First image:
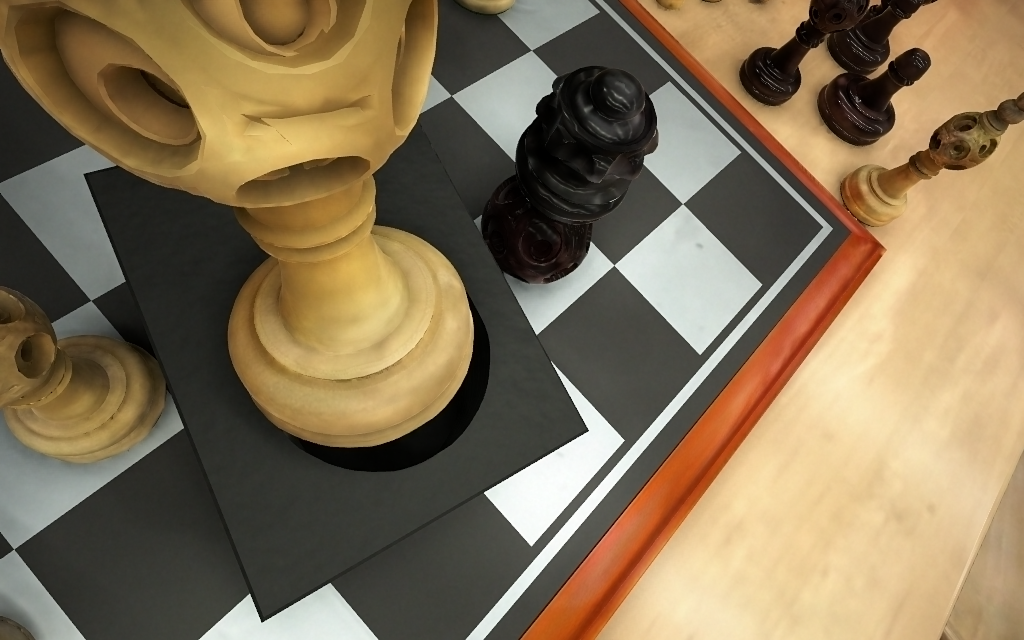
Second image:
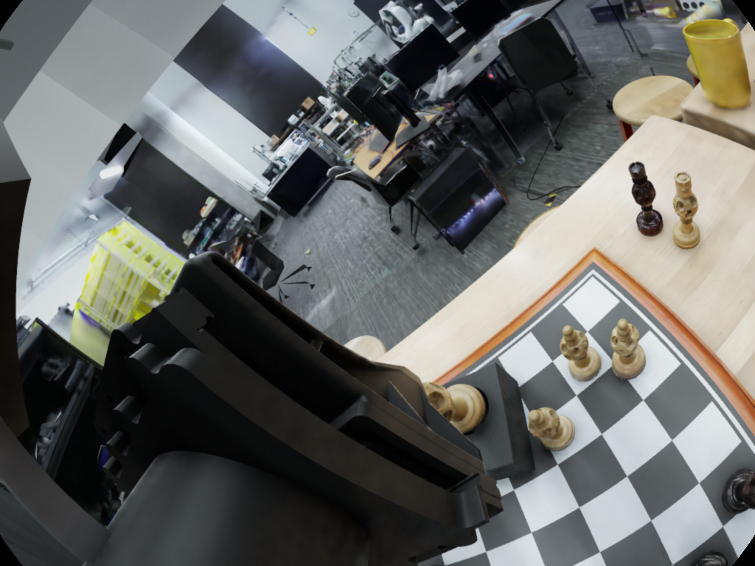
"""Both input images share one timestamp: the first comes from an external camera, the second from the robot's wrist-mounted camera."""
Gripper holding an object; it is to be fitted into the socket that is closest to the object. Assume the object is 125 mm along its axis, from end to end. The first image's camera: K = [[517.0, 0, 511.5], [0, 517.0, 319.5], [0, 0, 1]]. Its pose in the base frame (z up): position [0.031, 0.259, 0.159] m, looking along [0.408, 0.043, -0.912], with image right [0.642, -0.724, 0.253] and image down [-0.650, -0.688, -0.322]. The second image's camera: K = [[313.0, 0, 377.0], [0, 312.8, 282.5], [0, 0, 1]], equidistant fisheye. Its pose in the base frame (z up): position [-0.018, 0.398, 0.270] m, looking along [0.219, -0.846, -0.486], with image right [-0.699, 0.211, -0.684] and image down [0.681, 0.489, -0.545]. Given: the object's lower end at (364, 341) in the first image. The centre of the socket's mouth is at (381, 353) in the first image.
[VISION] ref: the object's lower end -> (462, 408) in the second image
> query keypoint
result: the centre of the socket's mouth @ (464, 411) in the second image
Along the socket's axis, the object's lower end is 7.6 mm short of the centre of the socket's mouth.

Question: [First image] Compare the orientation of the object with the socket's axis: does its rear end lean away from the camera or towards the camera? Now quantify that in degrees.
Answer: 14° away
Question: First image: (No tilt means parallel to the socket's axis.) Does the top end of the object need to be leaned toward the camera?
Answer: Yes
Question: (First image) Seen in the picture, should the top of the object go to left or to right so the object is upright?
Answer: right
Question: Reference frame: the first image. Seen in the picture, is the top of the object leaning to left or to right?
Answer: left
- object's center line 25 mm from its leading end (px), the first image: (328, 239)
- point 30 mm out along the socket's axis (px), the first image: (386, 290)
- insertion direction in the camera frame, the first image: [-0.25, 0.32, 0.91]
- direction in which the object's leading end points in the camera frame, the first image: [-0.07, 0.54, 0.84]
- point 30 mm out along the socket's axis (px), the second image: (443, 399)
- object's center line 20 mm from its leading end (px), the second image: (451, 408)
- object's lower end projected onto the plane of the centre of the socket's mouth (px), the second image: (467, 411)
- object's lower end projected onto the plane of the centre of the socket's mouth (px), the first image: (364, 353)
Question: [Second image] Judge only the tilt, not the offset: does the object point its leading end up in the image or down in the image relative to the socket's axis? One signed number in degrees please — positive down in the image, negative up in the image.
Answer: -10
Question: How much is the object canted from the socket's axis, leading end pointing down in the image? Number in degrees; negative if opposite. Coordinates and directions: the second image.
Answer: -10
